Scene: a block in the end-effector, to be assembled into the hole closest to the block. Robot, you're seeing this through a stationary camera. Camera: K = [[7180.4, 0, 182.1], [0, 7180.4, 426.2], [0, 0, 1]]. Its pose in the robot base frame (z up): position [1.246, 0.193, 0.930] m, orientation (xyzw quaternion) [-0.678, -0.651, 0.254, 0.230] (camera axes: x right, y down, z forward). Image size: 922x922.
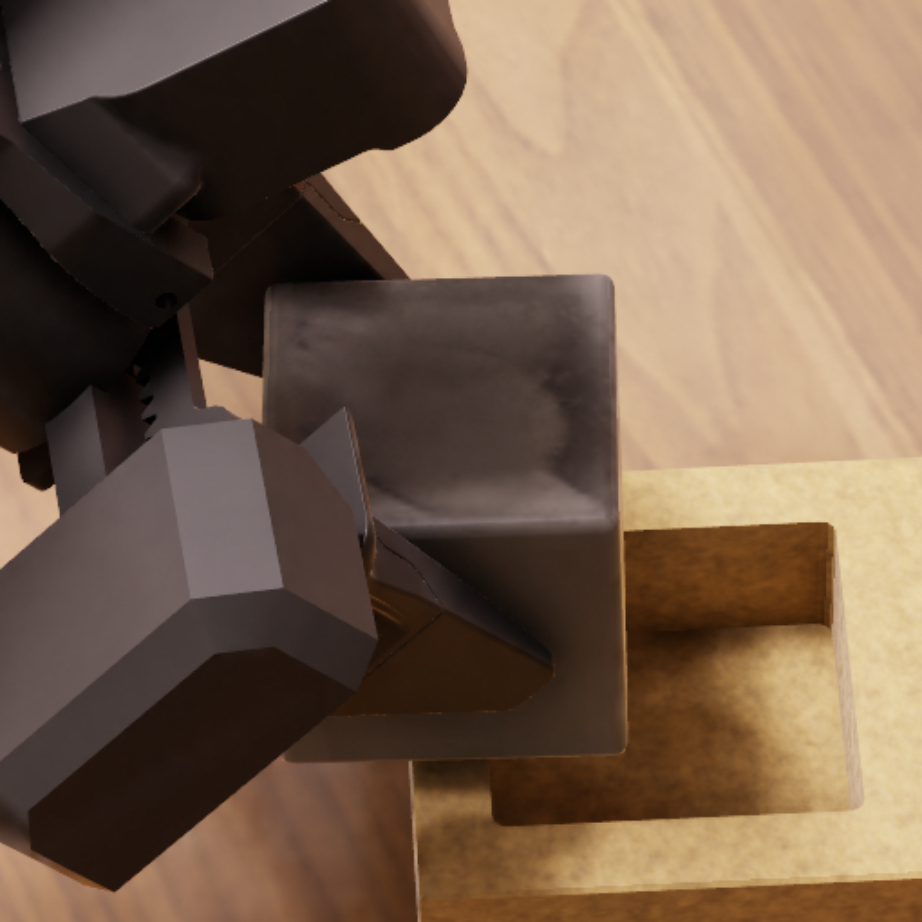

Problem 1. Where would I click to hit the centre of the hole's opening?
x=666, y=671
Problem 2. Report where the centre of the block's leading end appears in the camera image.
x=453, y=635
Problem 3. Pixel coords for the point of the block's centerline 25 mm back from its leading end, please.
x=446, y=526
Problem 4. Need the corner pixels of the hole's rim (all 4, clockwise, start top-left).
x=474, y=537, x=835, y=520, x=865, y=810, x=492, y=827
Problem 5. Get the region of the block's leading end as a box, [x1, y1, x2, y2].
[279, 506, 627, 769]
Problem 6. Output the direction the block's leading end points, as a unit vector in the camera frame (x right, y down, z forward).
[0.07, 0.69, 0.72]
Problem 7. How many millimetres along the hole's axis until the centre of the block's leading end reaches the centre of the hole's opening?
5.6 mm
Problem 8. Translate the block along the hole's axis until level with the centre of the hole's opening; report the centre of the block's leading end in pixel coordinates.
x=454, y=657
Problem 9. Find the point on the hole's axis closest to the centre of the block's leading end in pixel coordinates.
x=666, y=649
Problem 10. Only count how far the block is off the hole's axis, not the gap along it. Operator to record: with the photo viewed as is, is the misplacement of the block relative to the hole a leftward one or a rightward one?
Leftward
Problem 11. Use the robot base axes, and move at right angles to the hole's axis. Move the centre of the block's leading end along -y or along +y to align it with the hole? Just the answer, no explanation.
+y
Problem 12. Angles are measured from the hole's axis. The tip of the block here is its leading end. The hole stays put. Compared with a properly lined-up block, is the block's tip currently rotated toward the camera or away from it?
The tip is rotated 4° toward the camera.
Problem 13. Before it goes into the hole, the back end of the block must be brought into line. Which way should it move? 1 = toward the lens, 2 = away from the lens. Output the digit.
1
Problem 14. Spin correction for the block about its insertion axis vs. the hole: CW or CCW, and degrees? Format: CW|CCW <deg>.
CCW 3
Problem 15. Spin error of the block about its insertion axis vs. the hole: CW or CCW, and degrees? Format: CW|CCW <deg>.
CW 3
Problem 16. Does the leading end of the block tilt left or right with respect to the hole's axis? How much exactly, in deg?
2° right
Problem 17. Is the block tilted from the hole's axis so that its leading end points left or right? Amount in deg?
2° right
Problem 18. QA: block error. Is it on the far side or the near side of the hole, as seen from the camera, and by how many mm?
Far side, 3.0 mm
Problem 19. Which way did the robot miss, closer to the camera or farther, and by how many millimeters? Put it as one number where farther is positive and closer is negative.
+3.0 mm
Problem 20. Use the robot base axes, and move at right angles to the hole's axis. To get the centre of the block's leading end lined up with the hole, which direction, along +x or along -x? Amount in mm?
4.8 mm +x
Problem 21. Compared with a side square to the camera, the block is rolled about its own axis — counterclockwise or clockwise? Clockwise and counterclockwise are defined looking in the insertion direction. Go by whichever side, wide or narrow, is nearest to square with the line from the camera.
Clockwise
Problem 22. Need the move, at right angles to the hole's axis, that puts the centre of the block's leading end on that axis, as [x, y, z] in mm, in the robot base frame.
[4.8, 33.1, 0.0]
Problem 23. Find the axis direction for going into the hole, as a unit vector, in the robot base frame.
[0.00, 0.00, -1.00]
